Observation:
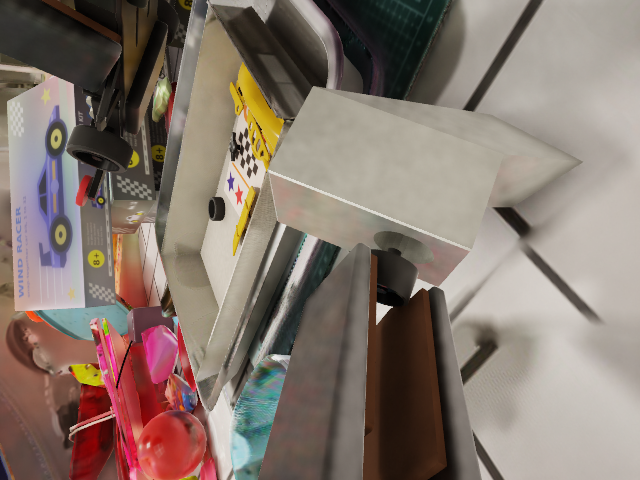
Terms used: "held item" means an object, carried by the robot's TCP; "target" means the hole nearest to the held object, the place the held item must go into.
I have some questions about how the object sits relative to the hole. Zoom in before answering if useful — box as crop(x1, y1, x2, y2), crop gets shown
crop(350, 200, 470, 320)
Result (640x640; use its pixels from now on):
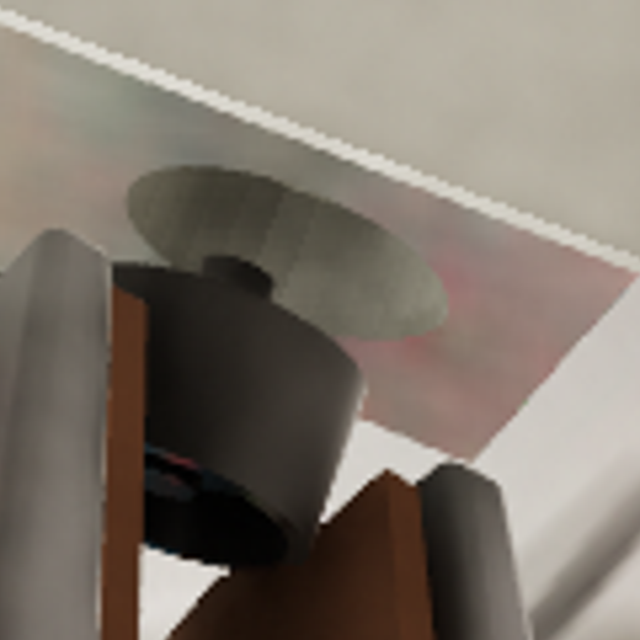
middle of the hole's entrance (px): (283, 256)
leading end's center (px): (238, 274)
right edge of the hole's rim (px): (444, 318)
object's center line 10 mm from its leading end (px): (173, 447)
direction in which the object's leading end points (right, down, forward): [0.38, -0.85, 0.35]
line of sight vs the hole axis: 67°
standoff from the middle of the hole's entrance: 3 mm
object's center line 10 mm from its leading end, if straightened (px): (169, 446)

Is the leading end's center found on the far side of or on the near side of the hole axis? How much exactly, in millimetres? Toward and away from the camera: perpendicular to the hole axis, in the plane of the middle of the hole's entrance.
near side, 2 mm

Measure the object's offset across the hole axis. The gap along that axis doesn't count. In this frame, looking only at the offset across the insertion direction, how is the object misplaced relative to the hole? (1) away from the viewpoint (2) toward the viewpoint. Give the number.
2
